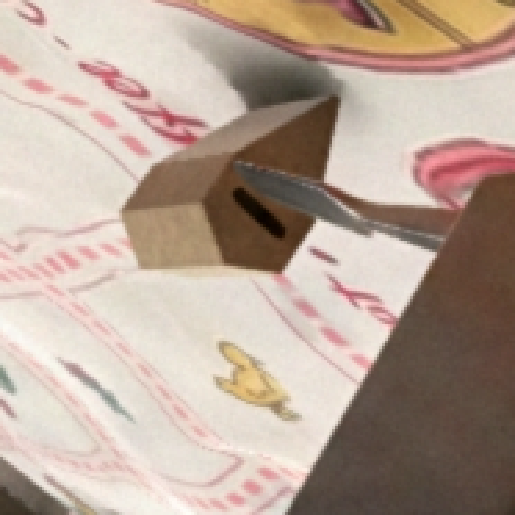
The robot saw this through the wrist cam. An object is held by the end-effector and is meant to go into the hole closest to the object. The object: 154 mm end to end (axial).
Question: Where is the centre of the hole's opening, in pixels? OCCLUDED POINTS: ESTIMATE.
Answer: x=259, y=213
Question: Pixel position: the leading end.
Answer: x=245, y=179
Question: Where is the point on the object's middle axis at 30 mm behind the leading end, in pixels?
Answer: x=390, y=209
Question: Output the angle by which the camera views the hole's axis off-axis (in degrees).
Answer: 29 deg
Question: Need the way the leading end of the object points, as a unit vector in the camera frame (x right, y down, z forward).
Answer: [-0.43, -0.07, 0.90]
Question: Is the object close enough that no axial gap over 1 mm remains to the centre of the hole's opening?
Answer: no
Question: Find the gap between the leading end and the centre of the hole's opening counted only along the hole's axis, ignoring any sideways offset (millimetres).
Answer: 5.0 mm
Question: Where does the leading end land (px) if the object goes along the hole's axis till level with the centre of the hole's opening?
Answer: x=224, y=182
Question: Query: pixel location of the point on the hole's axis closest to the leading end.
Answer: x=280, y=211
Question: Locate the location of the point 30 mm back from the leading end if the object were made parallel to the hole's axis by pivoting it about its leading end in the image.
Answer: x=390, y=160
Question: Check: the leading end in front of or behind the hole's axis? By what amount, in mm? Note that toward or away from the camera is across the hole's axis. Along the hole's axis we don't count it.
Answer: in front, 4.1 mm
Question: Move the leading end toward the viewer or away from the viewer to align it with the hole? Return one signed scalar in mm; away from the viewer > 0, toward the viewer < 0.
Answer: 4.1
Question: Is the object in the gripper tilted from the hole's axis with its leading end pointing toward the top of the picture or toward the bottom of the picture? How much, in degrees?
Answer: up, 9 deg
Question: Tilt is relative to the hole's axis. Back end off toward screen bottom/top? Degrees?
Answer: Toward screen bottom, 9°
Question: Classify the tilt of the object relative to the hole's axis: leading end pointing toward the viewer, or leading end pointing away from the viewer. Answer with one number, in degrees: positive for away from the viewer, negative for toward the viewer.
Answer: 1
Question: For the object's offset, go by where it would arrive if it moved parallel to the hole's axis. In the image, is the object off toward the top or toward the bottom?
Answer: Top
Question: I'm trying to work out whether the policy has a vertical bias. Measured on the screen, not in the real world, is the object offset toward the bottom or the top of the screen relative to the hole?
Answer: Top
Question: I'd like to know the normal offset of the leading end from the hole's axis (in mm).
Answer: 5.7 mm
